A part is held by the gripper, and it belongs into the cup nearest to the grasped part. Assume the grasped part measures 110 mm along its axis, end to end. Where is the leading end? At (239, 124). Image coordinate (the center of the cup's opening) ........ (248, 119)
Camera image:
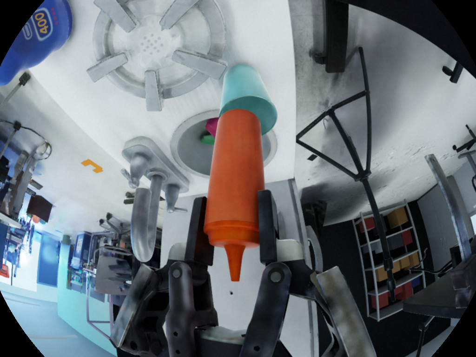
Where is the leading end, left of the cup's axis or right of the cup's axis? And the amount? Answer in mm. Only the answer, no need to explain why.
Left, 8 mm
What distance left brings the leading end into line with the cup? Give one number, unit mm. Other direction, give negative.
-8
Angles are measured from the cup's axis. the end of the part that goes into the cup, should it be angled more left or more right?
left
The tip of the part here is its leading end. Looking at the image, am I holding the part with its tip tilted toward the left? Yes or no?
No
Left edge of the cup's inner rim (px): (220, 123)
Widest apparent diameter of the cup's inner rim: 56 px
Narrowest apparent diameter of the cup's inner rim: 42 px
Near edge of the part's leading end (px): (236, 107)
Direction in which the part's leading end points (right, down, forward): [0.03, -0.86, 0.51]
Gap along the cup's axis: 4 mm
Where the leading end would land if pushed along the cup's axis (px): (238, 121)
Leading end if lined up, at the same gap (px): (249, 122)
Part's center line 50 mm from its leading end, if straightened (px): (244, 179)
